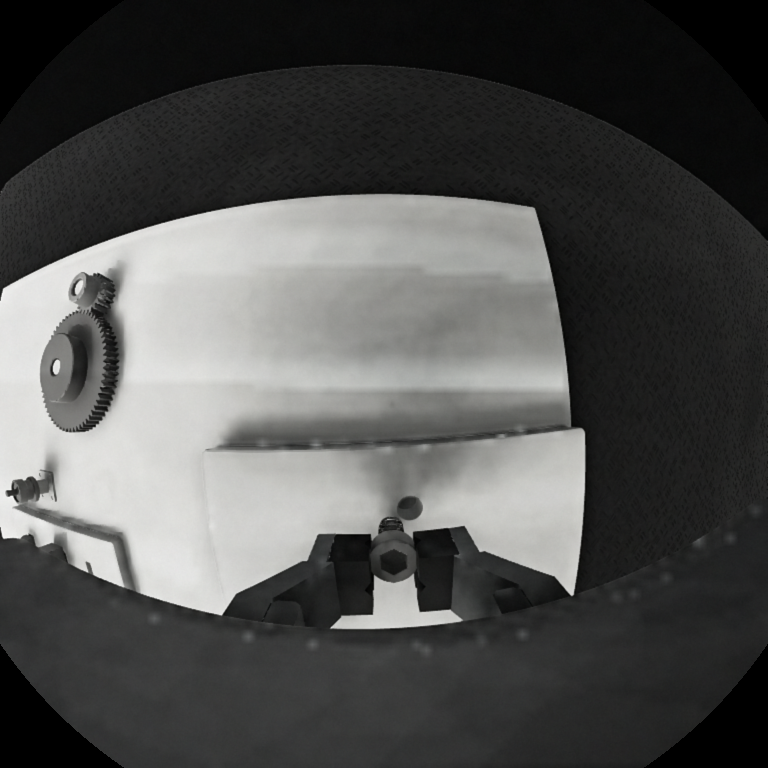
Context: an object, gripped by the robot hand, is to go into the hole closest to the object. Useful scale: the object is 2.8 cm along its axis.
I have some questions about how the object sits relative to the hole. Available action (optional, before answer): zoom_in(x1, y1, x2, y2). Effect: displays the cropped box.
zoom_in(310, 460, 440, 590)
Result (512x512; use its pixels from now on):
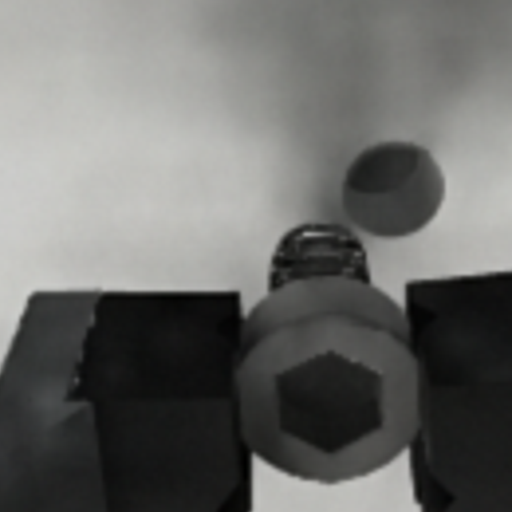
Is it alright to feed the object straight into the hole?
Not yet. Tilt the object's tail end 3 degrees to the right, pivoting on its leading end. Shift the object 8 mm to the right and 3 mm nearer to the camera. Then guide it straight in.
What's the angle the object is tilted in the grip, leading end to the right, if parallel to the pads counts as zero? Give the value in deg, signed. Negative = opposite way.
0
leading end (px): (318,264)
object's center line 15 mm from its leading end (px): (323,328)
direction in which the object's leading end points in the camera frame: [-0.01, 0.11, 0.99]
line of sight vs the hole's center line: 18 degrees
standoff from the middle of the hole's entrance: 4 mm
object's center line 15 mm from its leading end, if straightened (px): (334,329)
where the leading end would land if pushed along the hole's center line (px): (314,248)
